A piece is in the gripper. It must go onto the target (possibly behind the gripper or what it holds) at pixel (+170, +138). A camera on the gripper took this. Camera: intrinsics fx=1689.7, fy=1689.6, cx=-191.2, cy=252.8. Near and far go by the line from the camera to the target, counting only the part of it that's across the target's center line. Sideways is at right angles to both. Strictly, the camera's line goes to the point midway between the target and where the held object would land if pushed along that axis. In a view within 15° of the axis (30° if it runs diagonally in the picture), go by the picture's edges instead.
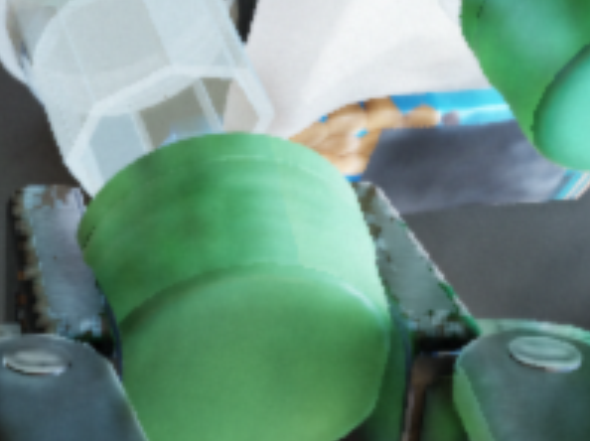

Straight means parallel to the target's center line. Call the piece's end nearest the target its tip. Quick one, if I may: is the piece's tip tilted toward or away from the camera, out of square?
Away

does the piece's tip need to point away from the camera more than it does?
no

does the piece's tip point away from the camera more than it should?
yes

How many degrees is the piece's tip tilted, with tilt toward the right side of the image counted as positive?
7°

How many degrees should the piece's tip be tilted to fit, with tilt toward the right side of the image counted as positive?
-7°

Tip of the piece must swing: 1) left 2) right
1
